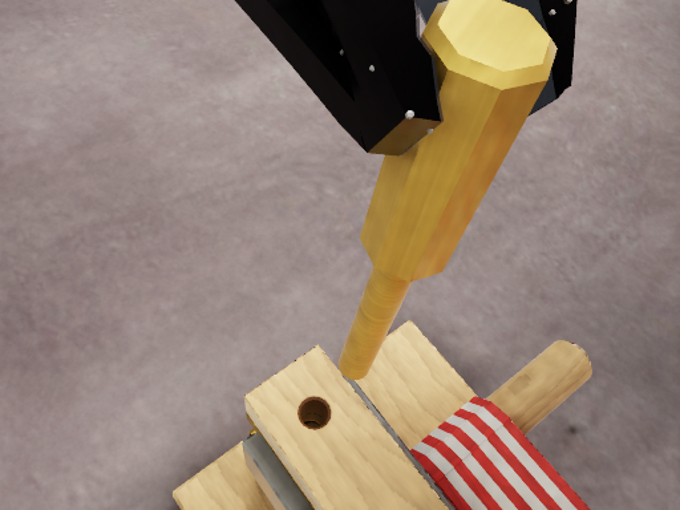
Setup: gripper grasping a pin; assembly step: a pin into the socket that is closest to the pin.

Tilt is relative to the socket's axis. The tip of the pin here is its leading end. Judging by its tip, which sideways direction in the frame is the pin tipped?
Left

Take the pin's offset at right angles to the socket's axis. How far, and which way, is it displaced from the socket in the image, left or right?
5 mm right

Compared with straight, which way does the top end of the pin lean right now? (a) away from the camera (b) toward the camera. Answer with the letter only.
a
